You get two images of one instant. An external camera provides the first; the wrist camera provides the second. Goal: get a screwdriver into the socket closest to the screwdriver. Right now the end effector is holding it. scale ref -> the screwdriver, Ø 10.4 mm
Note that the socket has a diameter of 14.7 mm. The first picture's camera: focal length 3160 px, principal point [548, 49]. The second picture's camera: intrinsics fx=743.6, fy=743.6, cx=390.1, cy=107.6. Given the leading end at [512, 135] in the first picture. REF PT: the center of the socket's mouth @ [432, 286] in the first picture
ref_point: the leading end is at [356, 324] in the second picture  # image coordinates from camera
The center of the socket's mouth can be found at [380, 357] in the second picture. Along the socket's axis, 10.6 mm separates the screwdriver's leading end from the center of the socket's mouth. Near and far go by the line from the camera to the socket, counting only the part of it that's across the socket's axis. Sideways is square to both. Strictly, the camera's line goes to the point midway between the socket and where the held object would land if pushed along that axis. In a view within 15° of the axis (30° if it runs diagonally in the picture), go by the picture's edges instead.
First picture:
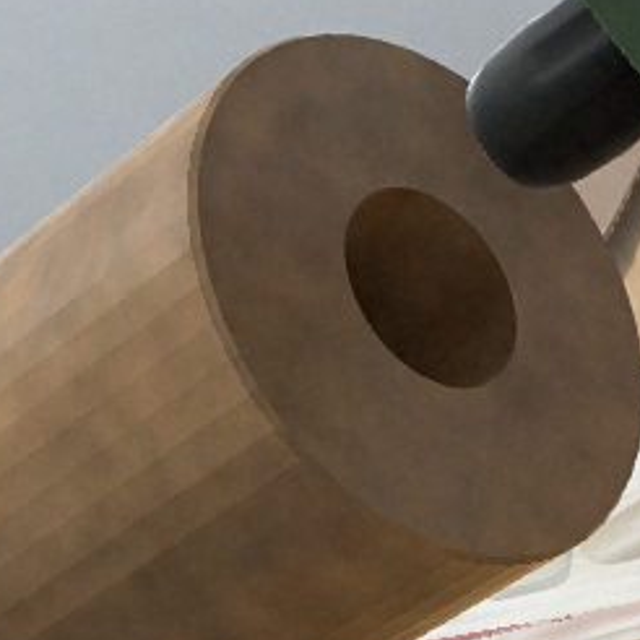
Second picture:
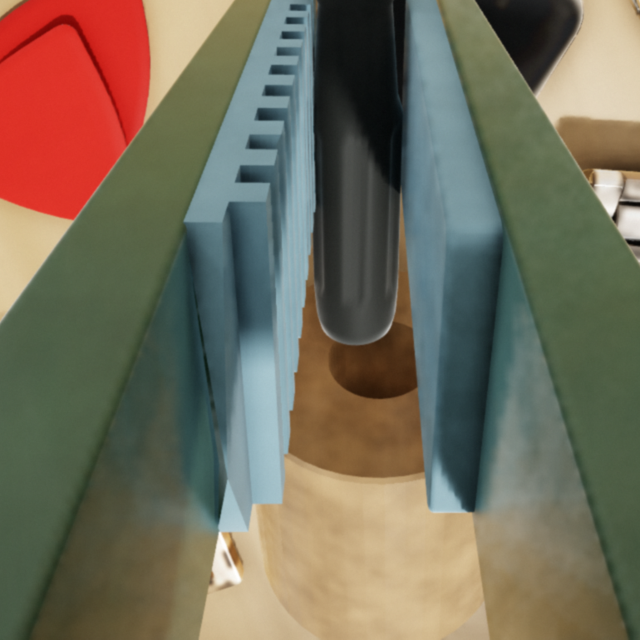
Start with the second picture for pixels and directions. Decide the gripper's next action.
Move the screwdriver 3 mm right and 5 mm away from the camera. Then slide it straight in.
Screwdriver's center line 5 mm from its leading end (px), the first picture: [561, 98]
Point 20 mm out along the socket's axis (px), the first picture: [634, 147]
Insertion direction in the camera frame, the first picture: [-0.66, 0.48, 0.58]
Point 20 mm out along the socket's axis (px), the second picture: [379, 241]
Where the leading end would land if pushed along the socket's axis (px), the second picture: [358, 384]
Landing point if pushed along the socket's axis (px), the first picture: [410, 208]
